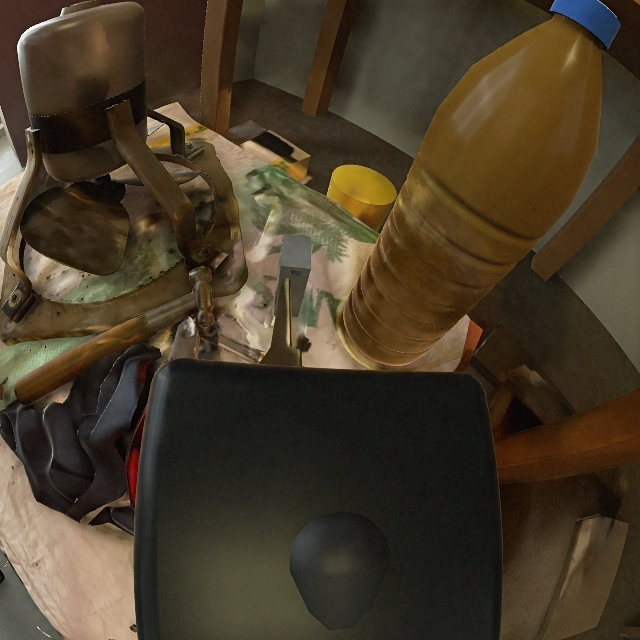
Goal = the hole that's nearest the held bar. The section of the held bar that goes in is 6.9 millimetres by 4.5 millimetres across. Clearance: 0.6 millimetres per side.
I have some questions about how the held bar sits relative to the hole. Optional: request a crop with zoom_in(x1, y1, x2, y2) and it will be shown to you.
zoom_in(240, 240, 340, 340)
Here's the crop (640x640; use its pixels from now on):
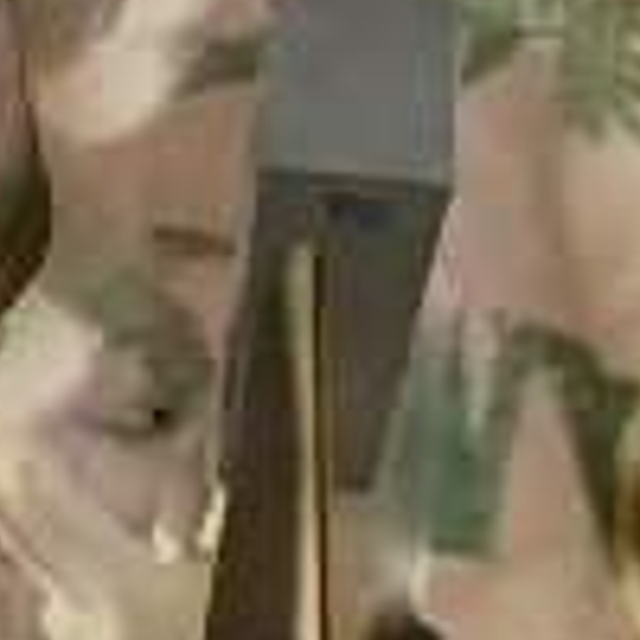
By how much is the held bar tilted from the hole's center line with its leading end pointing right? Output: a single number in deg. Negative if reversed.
1
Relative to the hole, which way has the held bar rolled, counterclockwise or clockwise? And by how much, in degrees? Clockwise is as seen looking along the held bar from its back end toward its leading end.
Unclear from this view: probably between 8 degrees clockwise and 31 degrees counterclockwise. I'd look again from closer, or from another side.
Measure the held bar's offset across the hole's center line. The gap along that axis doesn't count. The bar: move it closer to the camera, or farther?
Farther
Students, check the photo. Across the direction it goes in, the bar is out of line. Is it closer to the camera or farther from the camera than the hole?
Closer
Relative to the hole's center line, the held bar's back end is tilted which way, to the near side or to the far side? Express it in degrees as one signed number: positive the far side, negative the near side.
1
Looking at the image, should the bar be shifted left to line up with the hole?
No
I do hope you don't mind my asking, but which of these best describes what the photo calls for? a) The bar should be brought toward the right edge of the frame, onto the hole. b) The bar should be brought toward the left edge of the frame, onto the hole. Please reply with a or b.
a
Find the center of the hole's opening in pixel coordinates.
(360, 212)
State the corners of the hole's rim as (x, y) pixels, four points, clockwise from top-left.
(327, 192), (400, 199), (392, 231), (321, 224)
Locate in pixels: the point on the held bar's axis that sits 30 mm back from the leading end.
(278, 508)
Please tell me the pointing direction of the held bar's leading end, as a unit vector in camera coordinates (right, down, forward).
[0.00, -0.87, 0.49]
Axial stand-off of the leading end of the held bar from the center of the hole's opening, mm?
11 mm
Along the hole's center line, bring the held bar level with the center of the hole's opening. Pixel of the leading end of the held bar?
(301, 171)
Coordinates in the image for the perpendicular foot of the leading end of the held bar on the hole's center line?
(358, 296)
